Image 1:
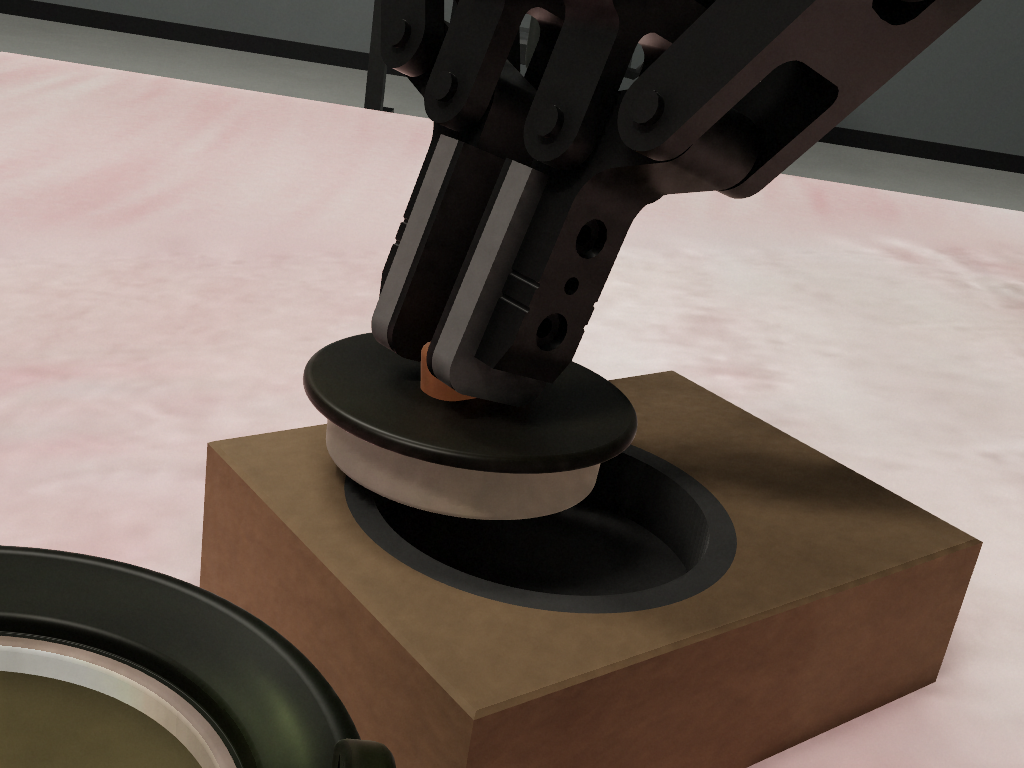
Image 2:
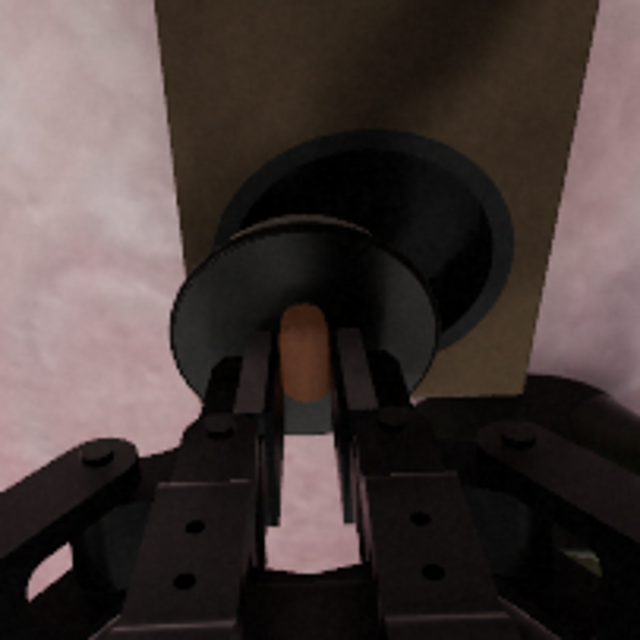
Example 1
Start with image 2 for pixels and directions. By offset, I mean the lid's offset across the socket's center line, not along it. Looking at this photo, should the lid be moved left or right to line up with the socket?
It should be moved right.

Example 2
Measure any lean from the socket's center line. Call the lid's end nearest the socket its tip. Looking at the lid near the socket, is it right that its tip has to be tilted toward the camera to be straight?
Yes

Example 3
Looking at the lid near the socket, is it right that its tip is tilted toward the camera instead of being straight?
No

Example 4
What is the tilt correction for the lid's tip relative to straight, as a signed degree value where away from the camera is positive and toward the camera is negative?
-2°

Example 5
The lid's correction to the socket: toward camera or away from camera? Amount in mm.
Toward camera, 6.7 mm.

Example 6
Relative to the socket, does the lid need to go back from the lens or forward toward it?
Forward toward the lens, 6.7 mm.

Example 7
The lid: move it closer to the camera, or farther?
Closer
